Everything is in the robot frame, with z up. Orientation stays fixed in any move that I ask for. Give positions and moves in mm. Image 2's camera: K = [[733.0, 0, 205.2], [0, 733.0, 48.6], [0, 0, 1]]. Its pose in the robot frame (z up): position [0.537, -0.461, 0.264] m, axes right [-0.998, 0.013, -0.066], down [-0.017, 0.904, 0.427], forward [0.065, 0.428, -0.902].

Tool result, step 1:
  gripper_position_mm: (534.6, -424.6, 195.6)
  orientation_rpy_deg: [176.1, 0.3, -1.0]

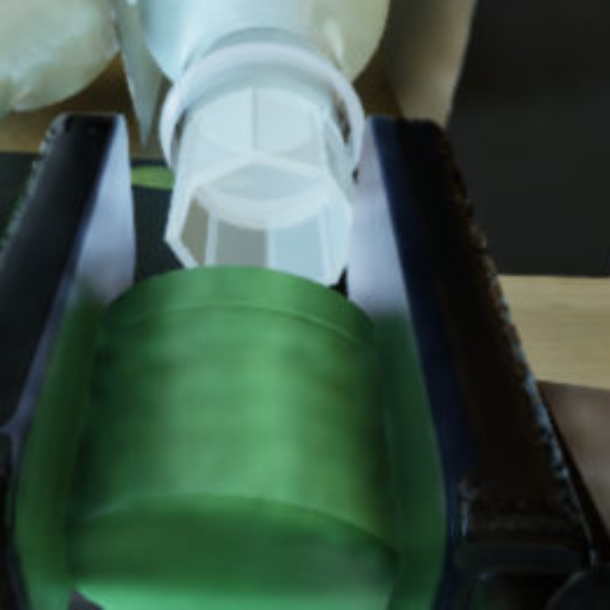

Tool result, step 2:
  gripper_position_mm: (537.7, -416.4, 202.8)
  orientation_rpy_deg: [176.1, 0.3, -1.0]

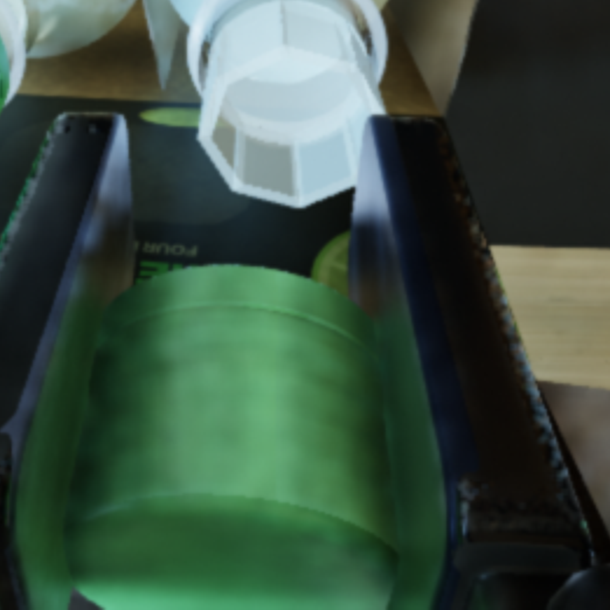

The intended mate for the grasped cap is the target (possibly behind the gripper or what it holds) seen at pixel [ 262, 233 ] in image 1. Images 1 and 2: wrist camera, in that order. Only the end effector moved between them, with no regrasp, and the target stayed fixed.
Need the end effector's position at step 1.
(534.6, -424.6, 195.6)
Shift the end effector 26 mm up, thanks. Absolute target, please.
(537.7, -416.4, 228.8)
